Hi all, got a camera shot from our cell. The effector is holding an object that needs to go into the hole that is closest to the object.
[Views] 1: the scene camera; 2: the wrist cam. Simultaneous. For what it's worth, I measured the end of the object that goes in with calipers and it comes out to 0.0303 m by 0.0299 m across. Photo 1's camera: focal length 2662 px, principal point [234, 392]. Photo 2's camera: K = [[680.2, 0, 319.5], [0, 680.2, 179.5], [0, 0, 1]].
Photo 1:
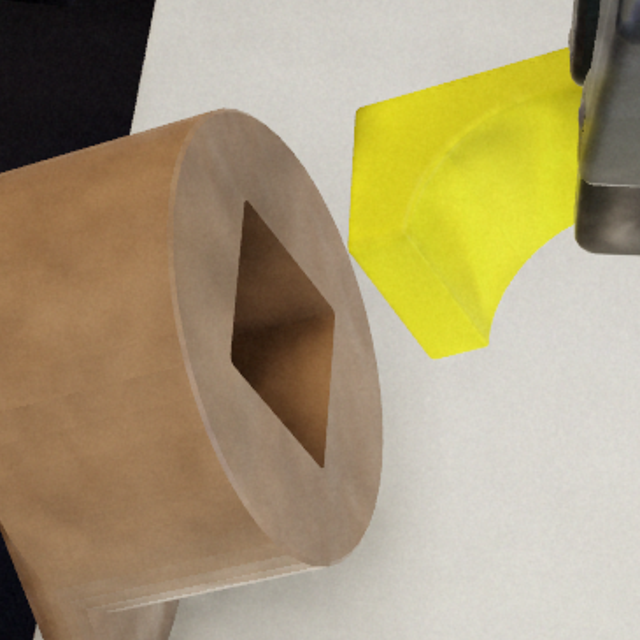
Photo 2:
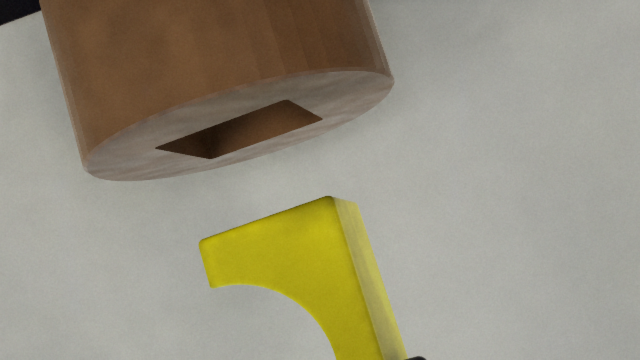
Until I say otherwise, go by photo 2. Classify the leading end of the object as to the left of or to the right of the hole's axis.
right
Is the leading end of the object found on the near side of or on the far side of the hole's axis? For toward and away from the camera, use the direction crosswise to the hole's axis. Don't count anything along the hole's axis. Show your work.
Photo 2: leading end at [282, 218], hole at [244, 132]
Photo 1: leading end at [391, 235], hole at [285, 335]
Let g be the gap along the axis, d the offset away from photo 2's camera, and s the offset to the right in photo 2
s ≈ 2.6 mm
In photo 2 it looks 20.3 mm out along the axis: 0.98 g + 0.22 d = 20.3
In photo 1 it looks -11.0 mm across the axis (down is positive): 0.84 d - 0.54 s = -11.0
Solving: g = 23.3 mm, d = -11.4 mm
Answer: near side
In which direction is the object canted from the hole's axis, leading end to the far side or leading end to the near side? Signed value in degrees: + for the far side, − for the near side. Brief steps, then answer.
Leading end at [282, 218]
30 mm back along its center line: [322, 352]
If it were straight, that would be at [322, 351]
The difference has a component of 0.3 px to the near side
At about 0.57 px/mm, that's 0.3 / 0.57 = 0.5 mm
Its tail end leans asin(0.5 / 30) = 1° that way, so its leading end points to the far side
Answer: 1
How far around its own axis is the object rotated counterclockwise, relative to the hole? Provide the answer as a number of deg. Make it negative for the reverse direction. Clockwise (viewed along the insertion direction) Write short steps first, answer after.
Across its leading end, its midline runs from [221, 238] to [345, 197]
Matched to the hole, that would run from [222, 238] to [344, 197]
So it's rolled about 1° clockwise
Answer: -1
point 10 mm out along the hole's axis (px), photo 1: [340, 321]
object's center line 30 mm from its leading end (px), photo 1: [569, 184]
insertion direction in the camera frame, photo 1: [-0.88, 0.22, 0.42]
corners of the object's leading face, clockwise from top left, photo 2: [194, 239], [330, 193], [356, 200], [243, 238]
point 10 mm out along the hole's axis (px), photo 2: [256, 172]
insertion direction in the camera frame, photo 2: [-0.29, -0.95, 0.12]
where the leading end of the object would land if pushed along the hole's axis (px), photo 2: [252, 119]
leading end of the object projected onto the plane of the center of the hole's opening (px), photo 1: [258, 270]
